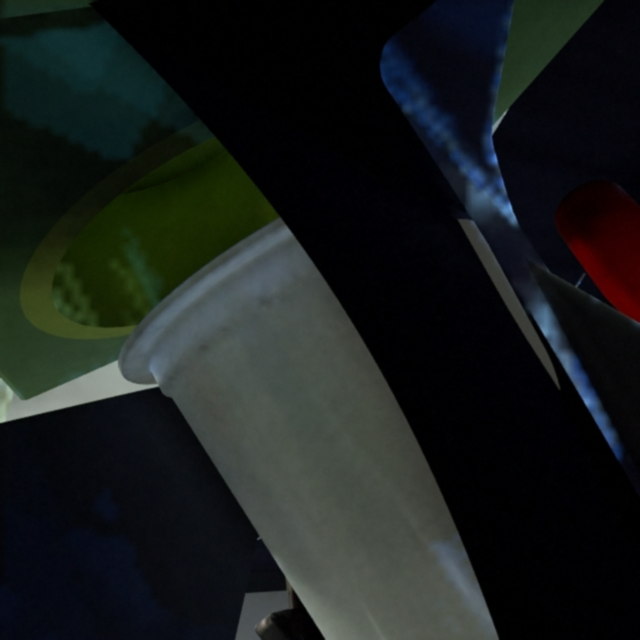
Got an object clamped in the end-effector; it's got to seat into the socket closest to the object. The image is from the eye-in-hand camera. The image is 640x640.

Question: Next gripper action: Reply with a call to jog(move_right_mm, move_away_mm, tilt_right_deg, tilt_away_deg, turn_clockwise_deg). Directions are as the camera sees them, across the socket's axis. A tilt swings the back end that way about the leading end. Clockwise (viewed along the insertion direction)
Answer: jog(-5.3, 6.4, 0, 0, 0)

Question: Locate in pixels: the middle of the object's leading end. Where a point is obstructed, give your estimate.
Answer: (307, 283)

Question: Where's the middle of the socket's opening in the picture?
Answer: (235, 235)

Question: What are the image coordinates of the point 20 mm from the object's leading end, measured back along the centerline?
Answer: (386, 417)

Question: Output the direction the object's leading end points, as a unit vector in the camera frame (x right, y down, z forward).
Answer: [-0.49, -0.85, 0.16]

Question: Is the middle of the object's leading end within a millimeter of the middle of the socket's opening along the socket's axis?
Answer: no

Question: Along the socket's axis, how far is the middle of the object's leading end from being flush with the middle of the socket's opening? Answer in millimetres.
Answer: 13.2 mm

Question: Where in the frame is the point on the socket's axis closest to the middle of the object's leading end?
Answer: (279, 311)

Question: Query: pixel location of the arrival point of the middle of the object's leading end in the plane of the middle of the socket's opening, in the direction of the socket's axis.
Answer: (259, 201)
